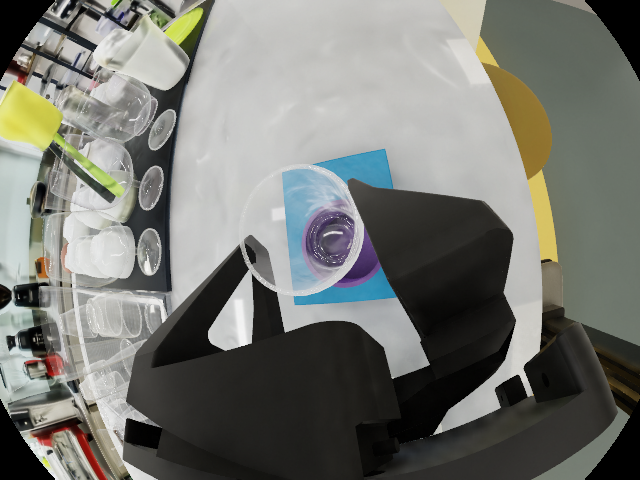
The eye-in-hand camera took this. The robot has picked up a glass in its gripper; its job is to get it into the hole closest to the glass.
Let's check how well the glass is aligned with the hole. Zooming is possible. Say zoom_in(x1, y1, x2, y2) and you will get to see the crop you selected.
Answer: zoom_in(210, 170, 400, 360)
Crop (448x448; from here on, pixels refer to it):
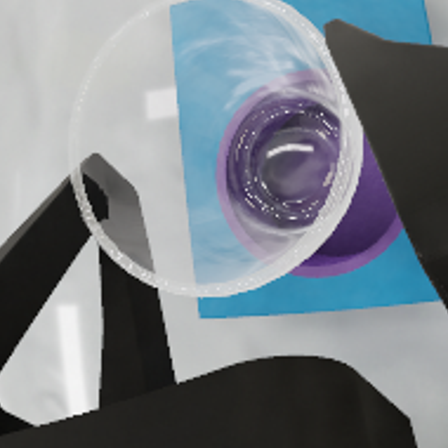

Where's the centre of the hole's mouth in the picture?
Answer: [313, 172]

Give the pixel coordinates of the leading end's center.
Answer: [292, 164]

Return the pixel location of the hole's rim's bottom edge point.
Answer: [313, 266]

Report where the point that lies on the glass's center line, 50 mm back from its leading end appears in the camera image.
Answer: [214, 140]

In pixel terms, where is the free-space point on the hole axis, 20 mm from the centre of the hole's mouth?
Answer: [292, 167]

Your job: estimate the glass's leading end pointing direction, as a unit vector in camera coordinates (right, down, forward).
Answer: [0.33, 0.08, 0.94]

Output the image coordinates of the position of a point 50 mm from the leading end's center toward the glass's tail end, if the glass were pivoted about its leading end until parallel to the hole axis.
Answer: [215, 144]

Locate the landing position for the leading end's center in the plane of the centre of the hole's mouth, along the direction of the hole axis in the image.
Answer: [295, 165]

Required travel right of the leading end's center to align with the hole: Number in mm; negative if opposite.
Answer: +4.8

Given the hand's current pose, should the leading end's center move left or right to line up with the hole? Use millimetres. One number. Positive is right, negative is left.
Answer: +4.8

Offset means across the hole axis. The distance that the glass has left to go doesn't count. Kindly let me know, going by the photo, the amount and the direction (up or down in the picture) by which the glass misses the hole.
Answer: Up, 2.0 mm

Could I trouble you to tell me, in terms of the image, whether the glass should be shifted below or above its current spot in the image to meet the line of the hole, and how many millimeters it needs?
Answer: Below, 2.0 mm

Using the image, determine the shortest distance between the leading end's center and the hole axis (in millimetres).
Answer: 5.2 mm
